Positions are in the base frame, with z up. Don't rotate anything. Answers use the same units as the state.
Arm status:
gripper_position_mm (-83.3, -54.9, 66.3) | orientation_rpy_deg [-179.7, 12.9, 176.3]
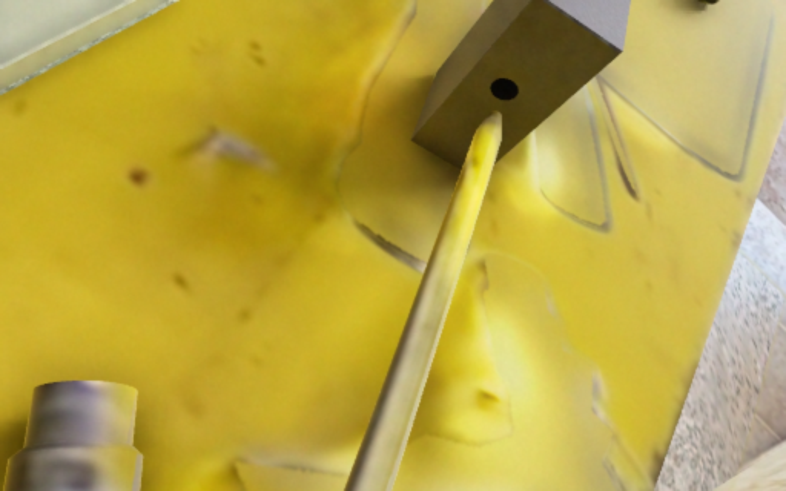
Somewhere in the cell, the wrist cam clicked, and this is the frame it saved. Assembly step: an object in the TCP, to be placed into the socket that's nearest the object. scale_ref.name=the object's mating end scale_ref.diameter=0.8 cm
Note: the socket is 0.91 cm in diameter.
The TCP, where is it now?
(-83.3, -54.9, 66.3)
